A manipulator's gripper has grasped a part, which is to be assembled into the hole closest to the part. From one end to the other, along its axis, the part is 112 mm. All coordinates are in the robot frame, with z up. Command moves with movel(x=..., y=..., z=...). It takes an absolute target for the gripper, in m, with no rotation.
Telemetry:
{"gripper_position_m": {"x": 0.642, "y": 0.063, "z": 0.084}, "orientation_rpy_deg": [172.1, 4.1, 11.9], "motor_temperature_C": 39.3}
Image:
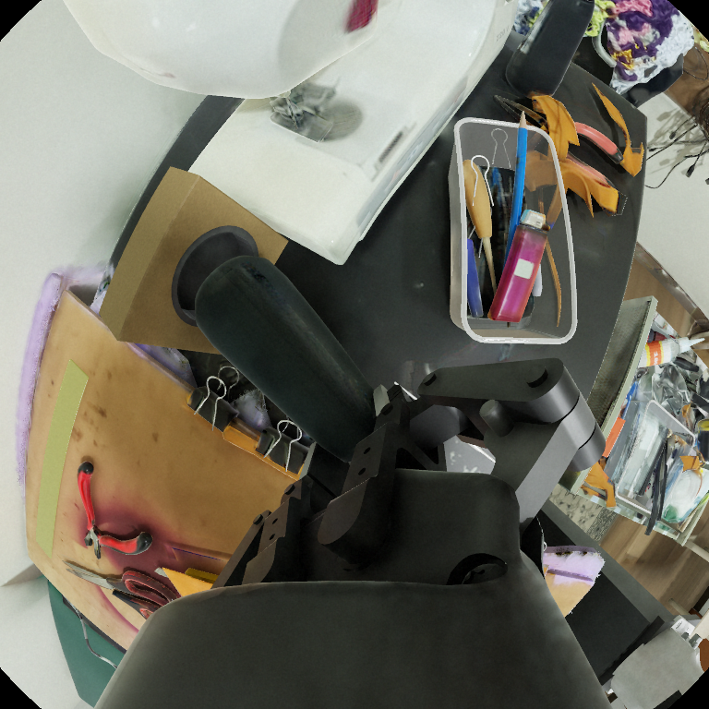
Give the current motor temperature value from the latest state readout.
39.3 C
